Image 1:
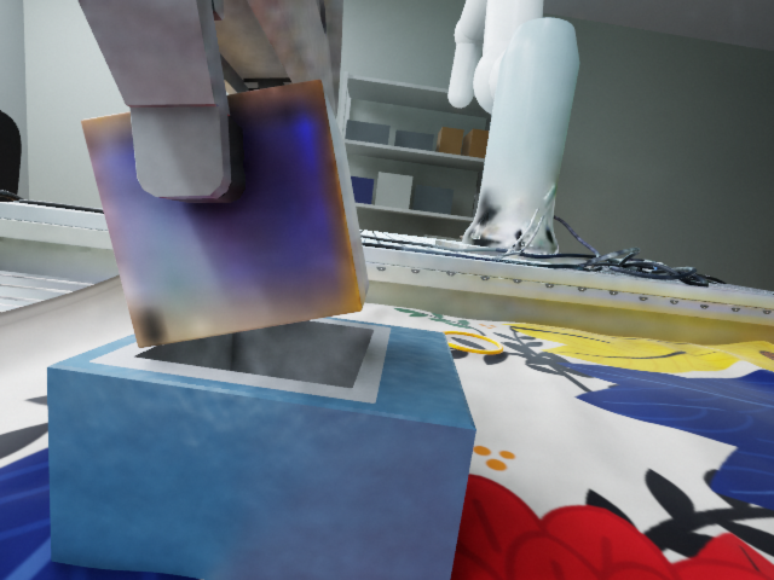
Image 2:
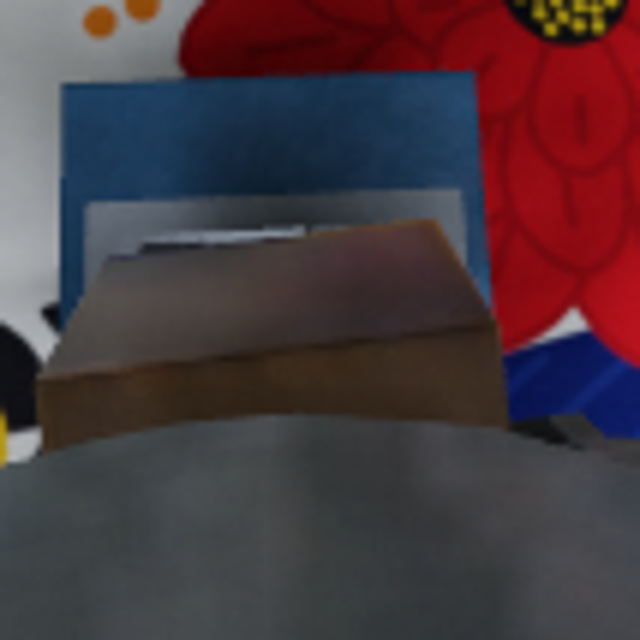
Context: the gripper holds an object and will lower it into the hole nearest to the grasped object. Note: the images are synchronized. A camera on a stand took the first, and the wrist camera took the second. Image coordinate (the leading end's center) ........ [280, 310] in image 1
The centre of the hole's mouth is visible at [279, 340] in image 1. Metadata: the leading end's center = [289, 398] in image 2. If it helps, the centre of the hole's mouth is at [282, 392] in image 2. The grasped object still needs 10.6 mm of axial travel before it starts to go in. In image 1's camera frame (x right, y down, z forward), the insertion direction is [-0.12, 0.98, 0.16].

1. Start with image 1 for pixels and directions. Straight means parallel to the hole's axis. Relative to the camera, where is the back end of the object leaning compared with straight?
Away from the camera
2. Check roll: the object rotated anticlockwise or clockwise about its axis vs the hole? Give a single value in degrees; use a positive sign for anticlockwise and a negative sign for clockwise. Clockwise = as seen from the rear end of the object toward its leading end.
+4
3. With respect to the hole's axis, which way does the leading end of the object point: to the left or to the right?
right
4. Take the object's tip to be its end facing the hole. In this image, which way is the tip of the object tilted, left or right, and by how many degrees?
Right, 15 degrees
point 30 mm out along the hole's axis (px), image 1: [286, 252]
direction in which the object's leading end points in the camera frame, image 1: [0.16, 0.98, 0.12]
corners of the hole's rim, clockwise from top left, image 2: [121, 236], [430, 223], [452, 555], [120, 577]
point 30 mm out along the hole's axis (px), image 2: [285, 408]
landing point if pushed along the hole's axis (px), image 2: [288, 393]
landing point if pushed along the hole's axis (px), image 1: [277, 341]
